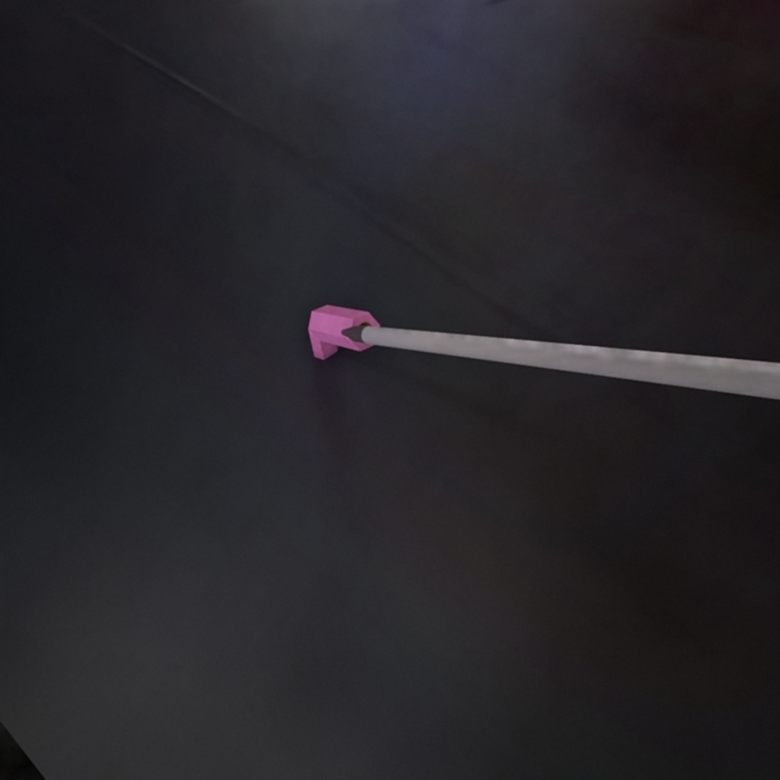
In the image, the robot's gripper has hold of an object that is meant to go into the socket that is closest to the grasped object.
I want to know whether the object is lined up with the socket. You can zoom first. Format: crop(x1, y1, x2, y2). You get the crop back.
crop(260, 270, 400, 410)
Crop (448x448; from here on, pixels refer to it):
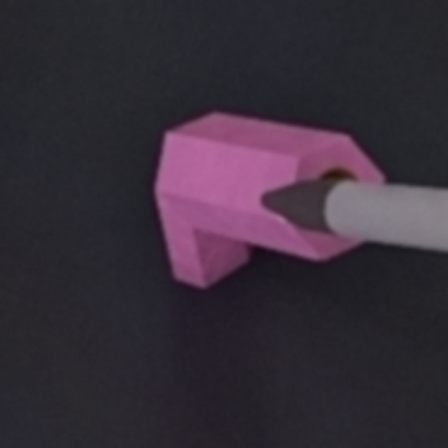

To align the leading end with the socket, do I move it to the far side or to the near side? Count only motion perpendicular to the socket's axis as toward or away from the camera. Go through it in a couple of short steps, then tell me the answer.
Leading end at [265, 199], socket at [335, 198]
Gap along the axis ≈ 2.2 mm
Pushed straight in, it lands at [251, 196]
Its miss has a component of 83.3 px to the near side
Scale that way ≈ 9.14 px/mm
Offset = 83.3 / 9.14 = 9.1 mm
=> Far side

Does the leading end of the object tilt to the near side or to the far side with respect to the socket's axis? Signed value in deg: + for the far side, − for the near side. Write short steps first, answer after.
If it were straight, the object would be seen about 34° from end-on
It's seen about 31° from end-on
Its tail end leans 34 - 31 = 3° to the near side, so its leading end points to the far side
=> +3

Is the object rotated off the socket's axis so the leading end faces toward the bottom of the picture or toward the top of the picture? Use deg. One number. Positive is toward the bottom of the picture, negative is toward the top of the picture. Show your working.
Leading end at [265, 199]
20 mm back along its center line: [393, 214]
If it were straight, that would be at [403, 231]
The difference has a component of 14.9 px toward the top of the picture
At about 12.68 px/mm, that's 14.9 / 12.68 = 1.2 mm
Its tail end leans asin(1.2 / 20) = 3° that way, so its leading end points toward the bottom of the picture
=> +3

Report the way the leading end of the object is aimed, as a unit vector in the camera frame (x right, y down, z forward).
[-0.57, -0.14, 0.81]

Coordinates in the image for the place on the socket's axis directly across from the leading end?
[350, 202]

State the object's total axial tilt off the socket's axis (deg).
5
